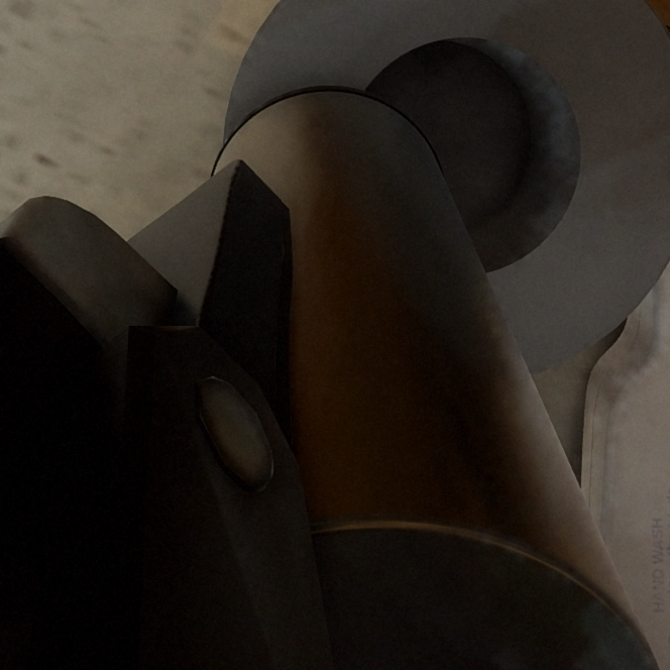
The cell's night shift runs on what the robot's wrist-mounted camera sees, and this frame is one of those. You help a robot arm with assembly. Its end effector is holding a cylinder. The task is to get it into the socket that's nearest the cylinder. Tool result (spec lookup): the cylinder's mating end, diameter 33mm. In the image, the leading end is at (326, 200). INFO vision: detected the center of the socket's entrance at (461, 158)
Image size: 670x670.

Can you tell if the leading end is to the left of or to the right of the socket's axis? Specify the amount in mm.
Left, 21 mm
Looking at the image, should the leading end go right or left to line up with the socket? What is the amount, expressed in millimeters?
Right, 21 mm
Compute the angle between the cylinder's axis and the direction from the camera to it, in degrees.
22 deg
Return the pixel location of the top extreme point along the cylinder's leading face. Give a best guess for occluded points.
(327, 84)
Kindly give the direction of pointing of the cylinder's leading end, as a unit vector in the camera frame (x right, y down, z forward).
[0.00, -0.32, 0.95]
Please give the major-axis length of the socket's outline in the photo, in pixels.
242 px
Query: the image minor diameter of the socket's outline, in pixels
234 px
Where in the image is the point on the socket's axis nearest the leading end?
(478, 170)
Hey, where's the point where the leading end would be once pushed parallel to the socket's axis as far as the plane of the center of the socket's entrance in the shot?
(323, 186)
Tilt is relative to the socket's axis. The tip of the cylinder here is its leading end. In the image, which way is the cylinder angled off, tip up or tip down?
Tip up
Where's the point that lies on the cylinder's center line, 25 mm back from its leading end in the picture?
(333, 283)
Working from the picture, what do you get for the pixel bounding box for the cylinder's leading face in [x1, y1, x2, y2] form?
[208, 84, 443, 306]
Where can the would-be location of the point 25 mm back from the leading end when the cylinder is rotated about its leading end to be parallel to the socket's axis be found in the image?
(332, 238)
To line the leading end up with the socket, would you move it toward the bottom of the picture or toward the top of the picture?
Up
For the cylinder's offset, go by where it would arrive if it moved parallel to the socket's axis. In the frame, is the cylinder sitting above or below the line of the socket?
Below
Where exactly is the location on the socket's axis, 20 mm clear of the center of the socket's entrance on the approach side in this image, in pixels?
(489, 177)
